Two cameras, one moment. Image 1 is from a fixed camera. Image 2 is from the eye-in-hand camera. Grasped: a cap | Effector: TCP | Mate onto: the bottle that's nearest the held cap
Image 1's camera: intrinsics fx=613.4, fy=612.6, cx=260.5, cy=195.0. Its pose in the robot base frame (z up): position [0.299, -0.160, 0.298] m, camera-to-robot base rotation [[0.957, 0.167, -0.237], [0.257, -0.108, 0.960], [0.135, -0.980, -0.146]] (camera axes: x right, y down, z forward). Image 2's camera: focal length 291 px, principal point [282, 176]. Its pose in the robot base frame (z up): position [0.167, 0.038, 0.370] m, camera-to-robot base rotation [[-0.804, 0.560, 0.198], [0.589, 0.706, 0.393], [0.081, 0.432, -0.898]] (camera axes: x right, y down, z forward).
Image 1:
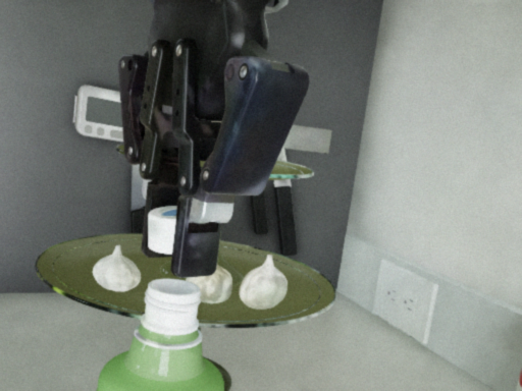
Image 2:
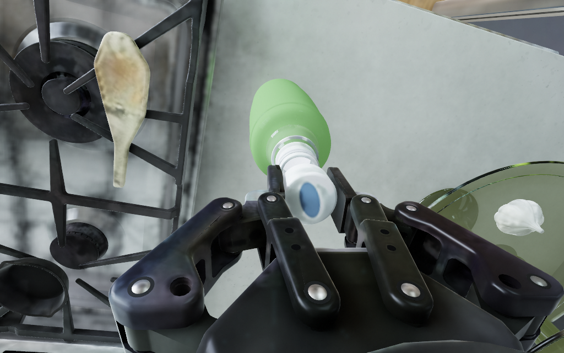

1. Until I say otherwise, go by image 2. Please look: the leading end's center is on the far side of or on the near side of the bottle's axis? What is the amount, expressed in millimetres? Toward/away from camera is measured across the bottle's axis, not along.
0 mm
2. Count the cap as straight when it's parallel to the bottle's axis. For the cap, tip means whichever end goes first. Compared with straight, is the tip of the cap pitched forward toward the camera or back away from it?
The tip is pitched back away from the camera.
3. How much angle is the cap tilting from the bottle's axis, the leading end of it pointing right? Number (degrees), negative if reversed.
-3
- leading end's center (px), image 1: [179, 245]
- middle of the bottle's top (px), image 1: [174, 286]
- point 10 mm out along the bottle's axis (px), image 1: [176, 266]
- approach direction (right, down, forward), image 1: [-0.13, 0.98, 0.15]
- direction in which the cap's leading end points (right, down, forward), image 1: [-0.03, 0.98, 0.21]
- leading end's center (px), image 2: [304, 188]
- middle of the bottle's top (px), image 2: [299, 173]
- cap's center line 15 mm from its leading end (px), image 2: [309, 198]
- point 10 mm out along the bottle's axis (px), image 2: [301, 180]
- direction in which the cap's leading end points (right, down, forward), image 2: [-0.10, -0.32, 0.94]
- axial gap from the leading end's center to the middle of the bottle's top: 21 mm
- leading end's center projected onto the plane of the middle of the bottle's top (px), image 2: [299, 173]
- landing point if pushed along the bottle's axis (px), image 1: [174, 286]
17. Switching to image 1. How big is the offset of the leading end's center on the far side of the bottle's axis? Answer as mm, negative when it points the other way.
0
